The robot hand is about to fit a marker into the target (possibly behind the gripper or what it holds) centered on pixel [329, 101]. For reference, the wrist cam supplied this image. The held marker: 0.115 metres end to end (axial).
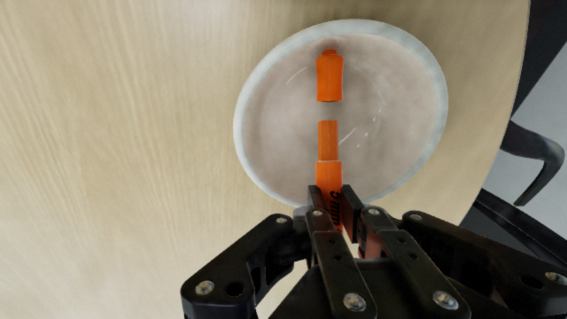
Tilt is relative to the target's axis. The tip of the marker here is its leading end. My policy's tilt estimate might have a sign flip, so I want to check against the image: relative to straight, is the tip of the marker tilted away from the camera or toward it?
The tip is tilted away from the camera.
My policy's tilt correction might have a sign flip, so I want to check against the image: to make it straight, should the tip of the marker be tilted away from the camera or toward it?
The tip should be tilted toward the camera.
